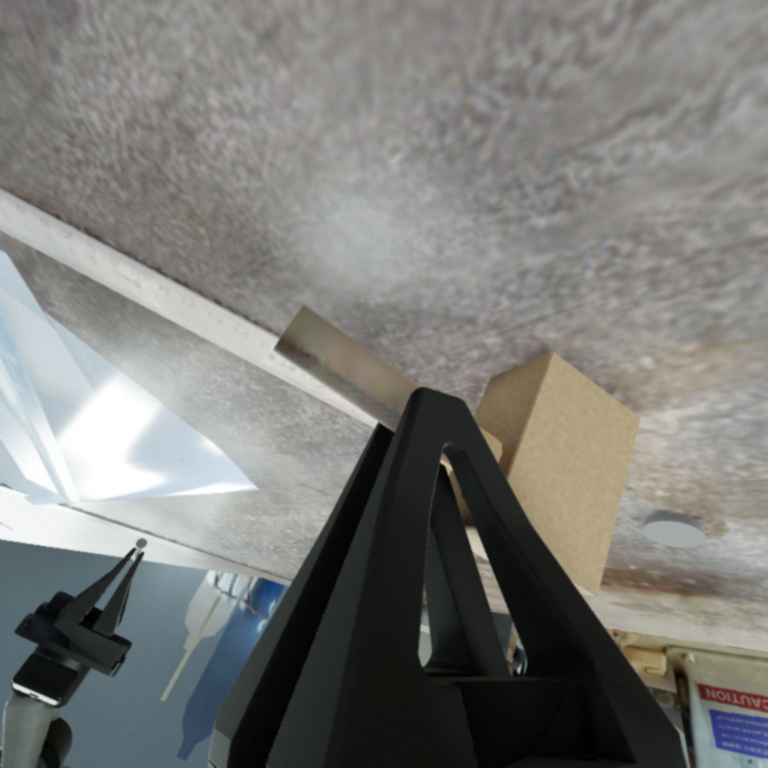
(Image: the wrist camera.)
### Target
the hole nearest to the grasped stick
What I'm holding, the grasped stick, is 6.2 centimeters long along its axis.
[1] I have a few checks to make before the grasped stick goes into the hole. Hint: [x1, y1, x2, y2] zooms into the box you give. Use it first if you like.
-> [260, 280, 550, 570]
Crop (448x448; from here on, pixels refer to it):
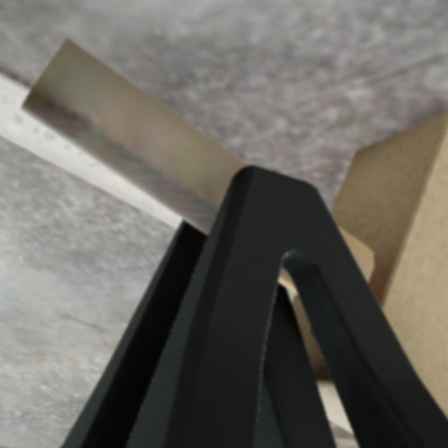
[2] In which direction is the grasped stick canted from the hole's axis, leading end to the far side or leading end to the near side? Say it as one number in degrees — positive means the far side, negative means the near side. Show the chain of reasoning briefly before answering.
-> If it were straight, the grasped stick would be seen about 62° from end-on
It's seen about 62° from end-on
Its back end leans 62 - 62 = 0°
Answer: 0
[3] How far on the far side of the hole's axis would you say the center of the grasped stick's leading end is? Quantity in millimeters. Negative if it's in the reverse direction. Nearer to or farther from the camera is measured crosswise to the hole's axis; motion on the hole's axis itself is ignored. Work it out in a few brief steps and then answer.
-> Leading end at [346, 280], hole at [339, 303]
Gap along the axis ≈ 5.0 mm
Pushed straight in, it lands at [368, 294]
Its miss has a component of 19.5 px to the near side
Scale that way ≈ 2.79 px/mm
Offset = 19.5 / 2.79 = 7.0 mm
Answer: -7.0
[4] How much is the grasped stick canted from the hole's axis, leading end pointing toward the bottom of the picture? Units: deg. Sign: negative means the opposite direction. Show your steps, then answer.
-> Leading end at [346, 280]
50 mm back along its center line: [107, 118]
If it were straight, that would be at [106, 120]
The difference has a component of 1.8 px toward the top of the picture
At about 6.27 px/mm, that's 1.8 / 6.27 = 0.3 mm
Its back end leans asin(0.3 / 50) = 0° that way
Answer: 0
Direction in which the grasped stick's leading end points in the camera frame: [0.81, 0.55, 0.21]
